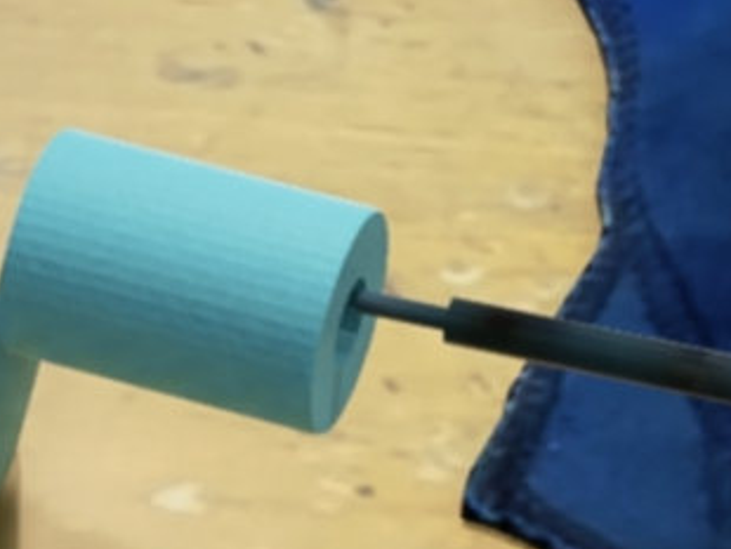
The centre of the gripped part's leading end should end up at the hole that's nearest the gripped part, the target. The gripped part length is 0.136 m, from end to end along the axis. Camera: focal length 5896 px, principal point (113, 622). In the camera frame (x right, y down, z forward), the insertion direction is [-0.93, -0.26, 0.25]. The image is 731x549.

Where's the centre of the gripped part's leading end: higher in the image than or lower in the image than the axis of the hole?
Higher

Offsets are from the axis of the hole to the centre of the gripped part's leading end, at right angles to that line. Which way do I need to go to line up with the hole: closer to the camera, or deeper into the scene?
Deeper into the scene.

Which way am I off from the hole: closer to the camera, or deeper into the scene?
Closer to the camera.

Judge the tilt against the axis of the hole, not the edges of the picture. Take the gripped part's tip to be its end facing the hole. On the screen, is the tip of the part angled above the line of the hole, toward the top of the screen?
No

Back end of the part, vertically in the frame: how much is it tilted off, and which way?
3°, up

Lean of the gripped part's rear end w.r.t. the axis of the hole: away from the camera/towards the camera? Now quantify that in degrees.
0 deg

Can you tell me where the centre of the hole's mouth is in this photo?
(350, 323)

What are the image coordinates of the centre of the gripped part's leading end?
(360, 301)

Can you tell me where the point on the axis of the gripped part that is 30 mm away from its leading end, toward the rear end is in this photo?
(655, 360)

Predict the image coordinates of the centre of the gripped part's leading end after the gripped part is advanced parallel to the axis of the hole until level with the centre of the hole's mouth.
(345, 297)

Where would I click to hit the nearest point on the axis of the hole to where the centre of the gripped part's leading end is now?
(364, 326)
